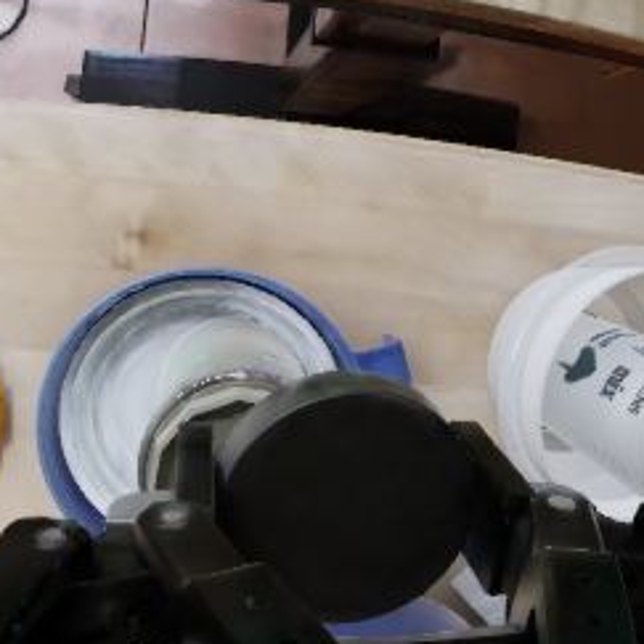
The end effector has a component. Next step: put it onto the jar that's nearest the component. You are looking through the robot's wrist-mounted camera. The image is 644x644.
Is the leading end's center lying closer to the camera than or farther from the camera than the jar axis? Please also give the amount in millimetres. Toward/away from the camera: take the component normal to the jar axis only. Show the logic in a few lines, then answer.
Leading end at [339, 488], jar at [244, 488]
Gap along the axis ≈ 20.1 mm
Pushed straight on, it lands at [324, 456]
Its miss has a component of 8.3 px closer to the camera
Scale that way ≈ 4.16 px/mm
Offset = 8.3 / 4.16 = 2.0 mm
=> 2.0 mm closer
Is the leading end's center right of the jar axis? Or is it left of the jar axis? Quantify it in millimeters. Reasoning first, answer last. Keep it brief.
Leading end at [339, 488], jar at [244, 488]
Gap along the axis ≈ 20.1 mm
Pushed straight on, it lands at [324, 456]
Its miss has a component of 85.9 px right
Scale that way ≈ 4.48 px/mm
Offset = 85.9 / 4.48 = 19.2 mm
=> 19.2 mm right
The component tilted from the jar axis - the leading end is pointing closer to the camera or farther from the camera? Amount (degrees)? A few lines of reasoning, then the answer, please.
If it were straight, the component would be seen about 23° from end-on
It's seen about 28° from end-on
Its back end leans 28 - 23 = 5° farther from the camera, so its leading end points closer to the camera
=> 5° closer
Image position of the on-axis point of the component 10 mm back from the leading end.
[349, 511]
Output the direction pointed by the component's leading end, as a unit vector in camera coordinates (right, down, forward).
[-0.06, -0.23, 0.97]
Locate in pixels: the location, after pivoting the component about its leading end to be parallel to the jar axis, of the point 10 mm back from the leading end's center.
[348, 507]
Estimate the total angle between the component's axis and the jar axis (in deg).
5
